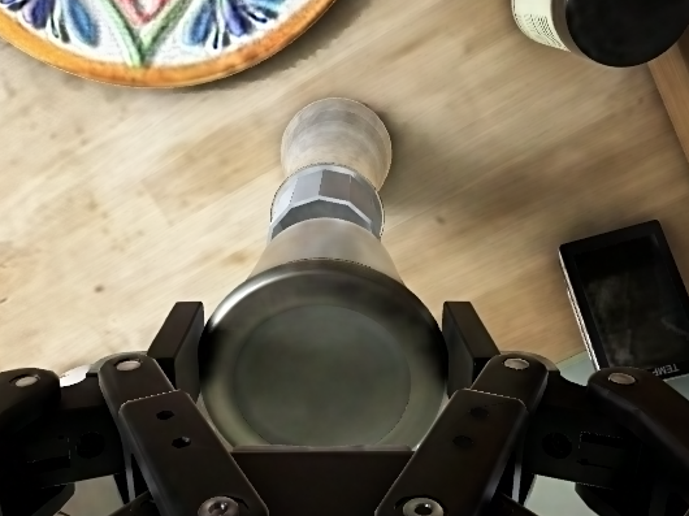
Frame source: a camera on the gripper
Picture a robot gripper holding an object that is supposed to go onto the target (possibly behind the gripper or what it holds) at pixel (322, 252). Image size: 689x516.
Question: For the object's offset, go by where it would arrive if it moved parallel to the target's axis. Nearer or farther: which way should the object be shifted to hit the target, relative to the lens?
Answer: Nearer

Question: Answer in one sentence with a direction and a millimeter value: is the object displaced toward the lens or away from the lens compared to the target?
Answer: It is displaced 3.7 mm away from the lens.

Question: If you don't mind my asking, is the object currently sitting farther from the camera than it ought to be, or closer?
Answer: farther

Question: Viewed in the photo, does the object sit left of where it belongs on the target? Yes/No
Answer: No

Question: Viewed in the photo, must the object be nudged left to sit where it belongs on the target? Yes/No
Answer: Yes

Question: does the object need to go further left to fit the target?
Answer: yes

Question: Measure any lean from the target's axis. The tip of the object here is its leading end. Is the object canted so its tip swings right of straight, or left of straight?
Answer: Left

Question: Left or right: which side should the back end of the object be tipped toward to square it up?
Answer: Left
